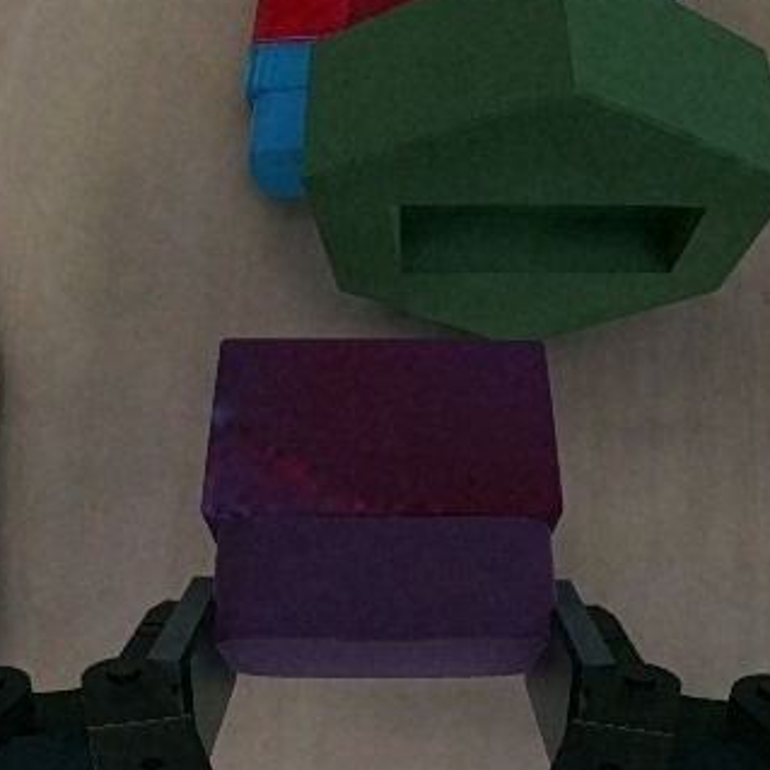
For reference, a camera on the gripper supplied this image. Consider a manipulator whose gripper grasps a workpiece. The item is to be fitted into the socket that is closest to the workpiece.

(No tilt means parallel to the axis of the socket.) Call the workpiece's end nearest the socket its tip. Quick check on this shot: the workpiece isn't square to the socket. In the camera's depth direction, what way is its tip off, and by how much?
Away from the camera, 16°

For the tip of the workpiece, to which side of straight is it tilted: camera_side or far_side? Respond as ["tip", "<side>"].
["tip", "far_side"]

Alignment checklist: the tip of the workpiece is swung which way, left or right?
left

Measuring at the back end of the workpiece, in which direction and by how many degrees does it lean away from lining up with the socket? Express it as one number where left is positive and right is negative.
-3°

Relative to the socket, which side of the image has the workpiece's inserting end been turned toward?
Left

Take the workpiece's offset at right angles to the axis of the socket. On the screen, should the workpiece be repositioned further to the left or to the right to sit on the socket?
It should be repositioned further to the right.

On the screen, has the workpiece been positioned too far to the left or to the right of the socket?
It has been positioned too far to the left.

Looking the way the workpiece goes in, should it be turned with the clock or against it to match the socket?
Against it
